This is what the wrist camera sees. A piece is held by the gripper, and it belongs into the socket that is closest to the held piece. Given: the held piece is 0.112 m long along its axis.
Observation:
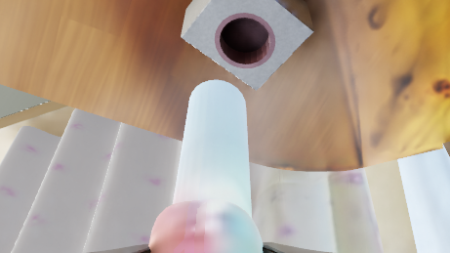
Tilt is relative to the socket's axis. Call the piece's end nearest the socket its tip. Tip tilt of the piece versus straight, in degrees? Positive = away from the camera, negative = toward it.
+6.4°

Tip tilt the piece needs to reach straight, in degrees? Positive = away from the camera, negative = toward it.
-6.4°

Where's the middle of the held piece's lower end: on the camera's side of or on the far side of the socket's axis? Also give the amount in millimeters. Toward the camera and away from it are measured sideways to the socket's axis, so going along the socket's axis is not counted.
3 mm to the far side

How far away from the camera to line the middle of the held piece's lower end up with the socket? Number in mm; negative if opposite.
-3

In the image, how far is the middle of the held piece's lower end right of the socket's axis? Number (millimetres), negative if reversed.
-12

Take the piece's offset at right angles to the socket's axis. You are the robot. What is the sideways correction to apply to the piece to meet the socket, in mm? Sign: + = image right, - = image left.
+12 mm

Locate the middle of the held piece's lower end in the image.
(217, 104)

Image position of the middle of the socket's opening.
(245, 41)

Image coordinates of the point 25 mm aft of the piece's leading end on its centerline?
(215, 134)

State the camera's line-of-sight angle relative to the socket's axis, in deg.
26.1

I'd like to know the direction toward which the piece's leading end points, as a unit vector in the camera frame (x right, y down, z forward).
[0.00, -0.55, 0.83]

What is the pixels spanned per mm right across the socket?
2.0

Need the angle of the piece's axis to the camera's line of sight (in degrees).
26.8

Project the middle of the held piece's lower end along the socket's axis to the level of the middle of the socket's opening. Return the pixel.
(221, 47)
